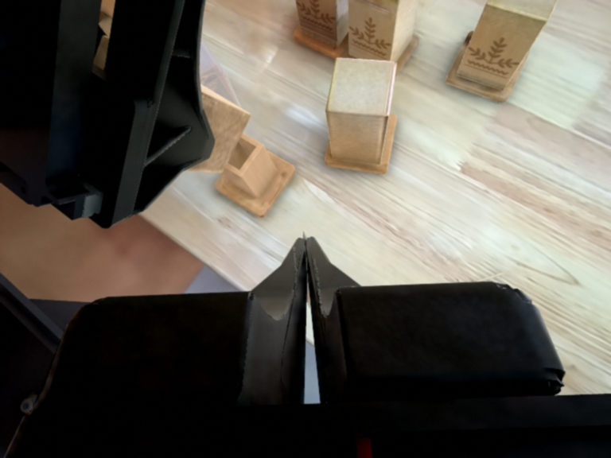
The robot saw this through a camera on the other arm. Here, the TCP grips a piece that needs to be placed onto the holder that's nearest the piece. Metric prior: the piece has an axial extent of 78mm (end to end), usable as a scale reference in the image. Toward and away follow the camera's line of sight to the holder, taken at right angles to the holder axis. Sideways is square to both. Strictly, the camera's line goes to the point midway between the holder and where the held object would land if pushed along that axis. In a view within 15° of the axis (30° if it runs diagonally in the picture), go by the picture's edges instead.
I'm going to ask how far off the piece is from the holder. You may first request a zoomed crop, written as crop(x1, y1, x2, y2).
crop(120, 30, 280, 190)
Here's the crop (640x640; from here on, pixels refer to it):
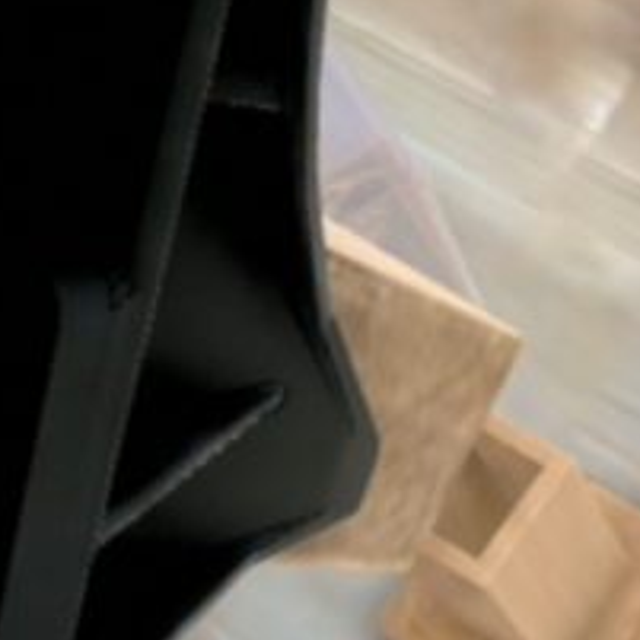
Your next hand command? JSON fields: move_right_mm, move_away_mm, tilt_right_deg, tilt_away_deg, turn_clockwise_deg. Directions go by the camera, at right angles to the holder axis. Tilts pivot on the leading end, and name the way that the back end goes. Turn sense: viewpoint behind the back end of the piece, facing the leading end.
{"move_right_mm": 4.9, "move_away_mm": 1.1, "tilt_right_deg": 19, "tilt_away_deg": 11, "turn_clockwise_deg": 0}
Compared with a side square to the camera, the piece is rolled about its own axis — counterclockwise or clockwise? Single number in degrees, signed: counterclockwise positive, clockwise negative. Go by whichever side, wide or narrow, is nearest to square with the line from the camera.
-14
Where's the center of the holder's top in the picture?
(463, 484)
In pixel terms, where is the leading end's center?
(363, 395)
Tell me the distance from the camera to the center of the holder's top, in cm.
28.7 cm
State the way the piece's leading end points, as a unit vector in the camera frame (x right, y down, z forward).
[0.27, -0.11, 0.96]
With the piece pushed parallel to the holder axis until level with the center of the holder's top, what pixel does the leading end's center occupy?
(445, 504)
